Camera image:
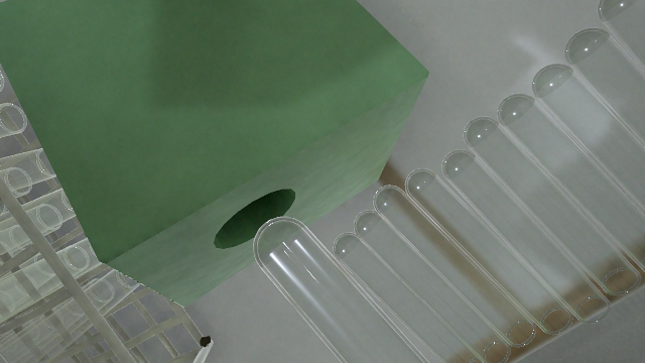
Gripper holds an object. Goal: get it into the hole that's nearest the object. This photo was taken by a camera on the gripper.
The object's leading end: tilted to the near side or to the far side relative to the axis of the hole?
Near side
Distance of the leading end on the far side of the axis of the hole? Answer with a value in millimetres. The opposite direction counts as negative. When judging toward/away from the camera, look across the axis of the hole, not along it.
+2.5
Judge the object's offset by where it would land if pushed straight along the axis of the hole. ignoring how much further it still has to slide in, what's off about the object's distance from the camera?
it's too far
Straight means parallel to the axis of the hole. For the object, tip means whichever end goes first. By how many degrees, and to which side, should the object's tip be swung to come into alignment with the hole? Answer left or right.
7 degrees, right
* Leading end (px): (264, 224)
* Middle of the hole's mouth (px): (256, 219)
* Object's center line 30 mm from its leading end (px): (374, 350)
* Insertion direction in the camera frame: [-0.59, -0.75, 0.31]
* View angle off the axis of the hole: 71 deg
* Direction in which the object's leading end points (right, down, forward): [-0.68, -0.72, 0.18]
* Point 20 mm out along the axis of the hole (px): (320, 312)
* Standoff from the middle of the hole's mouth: 0.8 mm
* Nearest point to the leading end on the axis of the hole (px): (258, 222)
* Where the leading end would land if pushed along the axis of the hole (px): (261, 221)
